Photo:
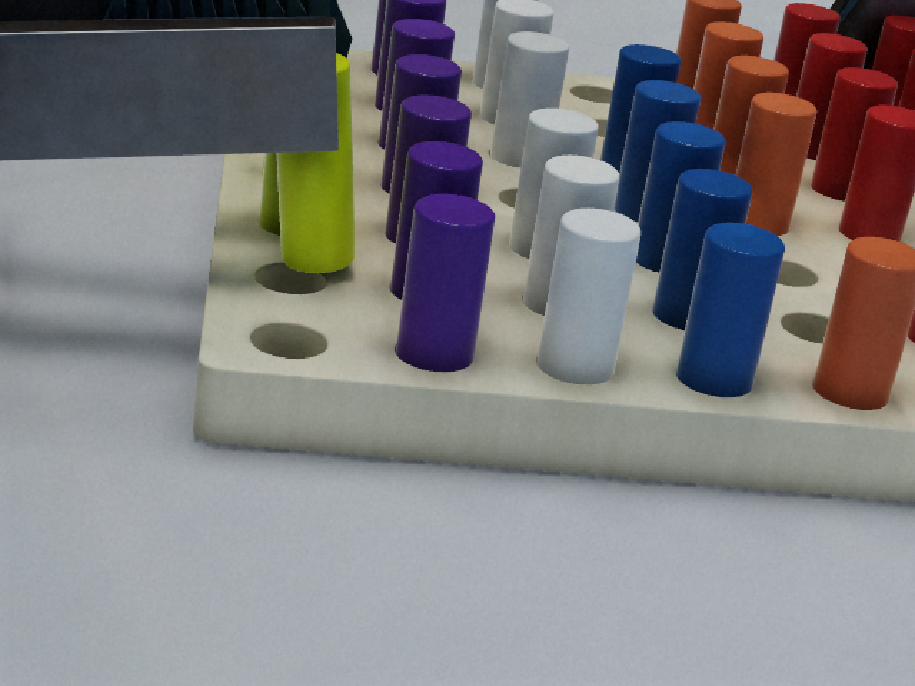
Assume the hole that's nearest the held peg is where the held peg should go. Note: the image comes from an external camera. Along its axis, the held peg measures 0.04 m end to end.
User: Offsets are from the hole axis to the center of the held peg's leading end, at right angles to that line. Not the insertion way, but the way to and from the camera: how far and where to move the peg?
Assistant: 5 mm closer to the camera

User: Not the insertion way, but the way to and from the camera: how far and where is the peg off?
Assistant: 5 mm too far from the camera

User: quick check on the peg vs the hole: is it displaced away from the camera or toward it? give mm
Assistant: away from the camera, 5 mm

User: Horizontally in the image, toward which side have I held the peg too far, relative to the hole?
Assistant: The right.

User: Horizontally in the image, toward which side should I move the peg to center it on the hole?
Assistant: The left.

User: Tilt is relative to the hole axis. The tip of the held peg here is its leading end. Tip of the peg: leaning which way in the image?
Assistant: Right

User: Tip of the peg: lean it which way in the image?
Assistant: Left
